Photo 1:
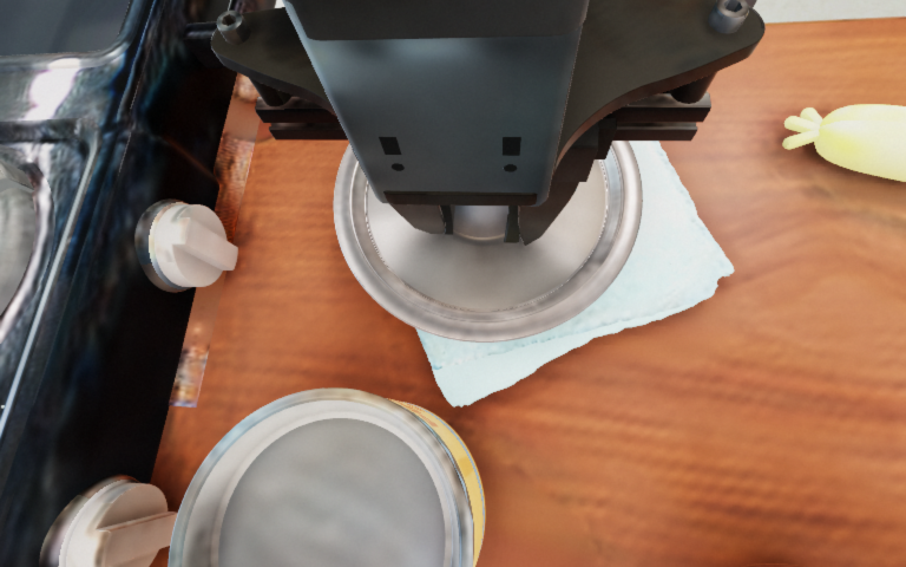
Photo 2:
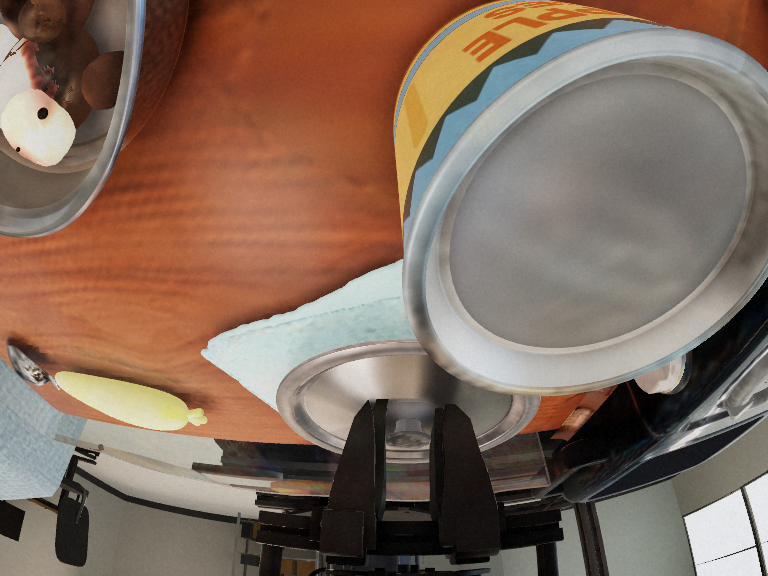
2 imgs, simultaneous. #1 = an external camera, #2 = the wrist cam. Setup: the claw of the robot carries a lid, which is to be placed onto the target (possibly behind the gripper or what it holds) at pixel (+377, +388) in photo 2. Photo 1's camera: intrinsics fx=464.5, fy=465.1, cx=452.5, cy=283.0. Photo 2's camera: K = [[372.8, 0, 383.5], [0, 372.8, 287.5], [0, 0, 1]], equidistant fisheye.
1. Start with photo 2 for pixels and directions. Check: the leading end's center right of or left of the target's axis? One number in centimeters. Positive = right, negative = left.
1.17
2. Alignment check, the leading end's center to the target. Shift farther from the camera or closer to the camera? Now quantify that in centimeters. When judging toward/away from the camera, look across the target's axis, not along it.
Farther, 0.19 cm
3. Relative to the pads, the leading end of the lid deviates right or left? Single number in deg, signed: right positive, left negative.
0
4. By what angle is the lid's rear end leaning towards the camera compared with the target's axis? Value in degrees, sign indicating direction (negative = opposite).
1
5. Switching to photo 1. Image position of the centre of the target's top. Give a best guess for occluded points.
(519, 205)
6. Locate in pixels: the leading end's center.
(483, 194)
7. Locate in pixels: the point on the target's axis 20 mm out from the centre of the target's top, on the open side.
(518, 177)
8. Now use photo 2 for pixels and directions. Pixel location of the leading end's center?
(408, 412)
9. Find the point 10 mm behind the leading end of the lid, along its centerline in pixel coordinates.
(408, 436)
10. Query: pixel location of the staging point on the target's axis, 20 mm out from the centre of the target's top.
(378, 432)
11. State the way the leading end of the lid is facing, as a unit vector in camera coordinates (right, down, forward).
[0.03, -0.70, 0.72]
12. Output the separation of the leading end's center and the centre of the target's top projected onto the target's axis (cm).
1.28 cm
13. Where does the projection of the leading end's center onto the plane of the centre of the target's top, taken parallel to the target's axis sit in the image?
(406, 384)
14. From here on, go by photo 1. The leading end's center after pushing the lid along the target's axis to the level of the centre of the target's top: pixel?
(486, 210)
